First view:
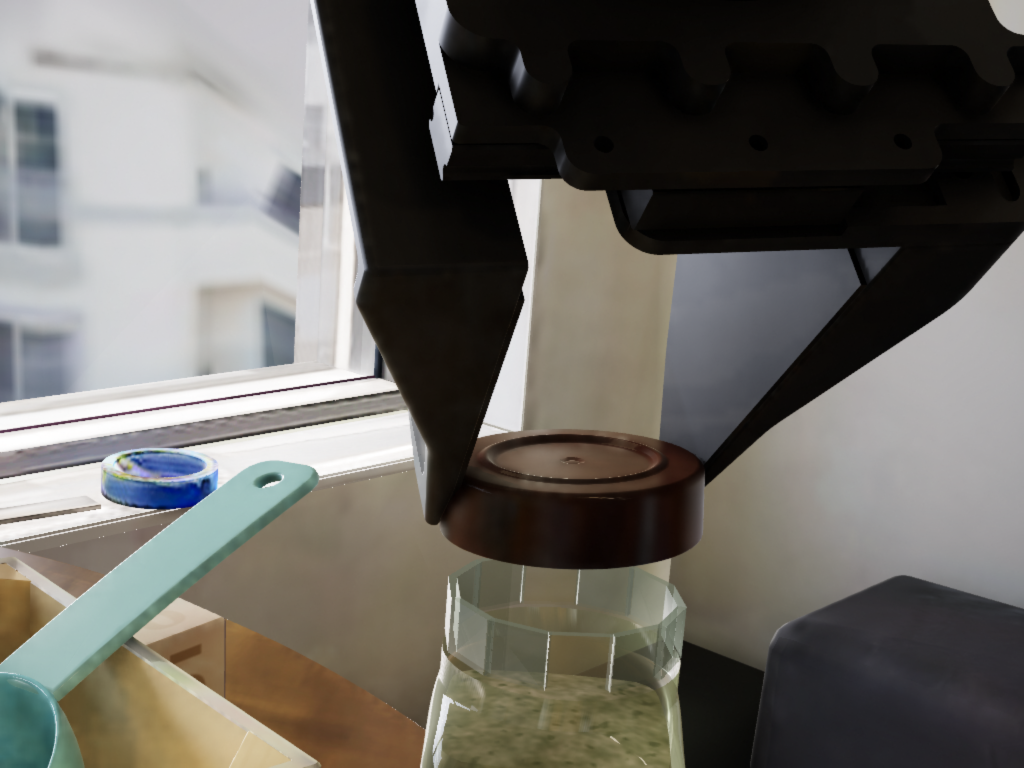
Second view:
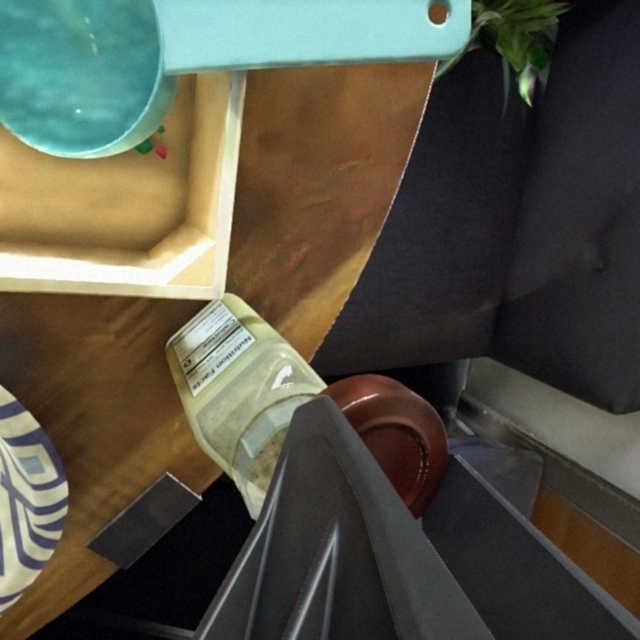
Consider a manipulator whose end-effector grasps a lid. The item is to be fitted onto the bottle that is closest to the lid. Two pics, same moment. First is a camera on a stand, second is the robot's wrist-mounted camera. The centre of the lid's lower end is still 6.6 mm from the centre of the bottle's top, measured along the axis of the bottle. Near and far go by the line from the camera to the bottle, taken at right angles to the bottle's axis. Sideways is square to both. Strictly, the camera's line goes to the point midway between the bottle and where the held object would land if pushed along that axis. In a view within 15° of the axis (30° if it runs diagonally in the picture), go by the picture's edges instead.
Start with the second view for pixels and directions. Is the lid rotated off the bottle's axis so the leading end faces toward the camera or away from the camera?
Away
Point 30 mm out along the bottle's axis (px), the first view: (582, 412)
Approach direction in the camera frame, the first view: [-0.08, 0.97, 0.21]
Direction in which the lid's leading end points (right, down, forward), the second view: [-0.39, -0.24, 0.89]
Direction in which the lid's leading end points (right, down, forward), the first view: [-0.01, 0.98, 0.21]
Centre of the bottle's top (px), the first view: (566, 591)
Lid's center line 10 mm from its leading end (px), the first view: (571, 470)
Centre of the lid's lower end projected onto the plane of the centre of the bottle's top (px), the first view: (567, 563)
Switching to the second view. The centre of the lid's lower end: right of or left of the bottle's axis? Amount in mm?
Right, 13.6 mm
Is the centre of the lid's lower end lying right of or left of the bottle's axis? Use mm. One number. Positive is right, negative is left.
13.6
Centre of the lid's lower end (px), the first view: (570, 527)
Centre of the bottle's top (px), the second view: (309, 472)
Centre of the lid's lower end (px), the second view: (355, 451)
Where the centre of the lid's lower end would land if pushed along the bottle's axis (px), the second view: (344, 438)
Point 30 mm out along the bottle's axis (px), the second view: (362, 550)
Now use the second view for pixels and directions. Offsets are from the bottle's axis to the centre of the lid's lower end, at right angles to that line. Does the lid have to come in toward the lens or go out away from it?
out
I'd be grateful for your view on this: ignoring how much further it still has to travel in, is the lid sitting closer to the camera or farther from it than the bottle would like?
closer
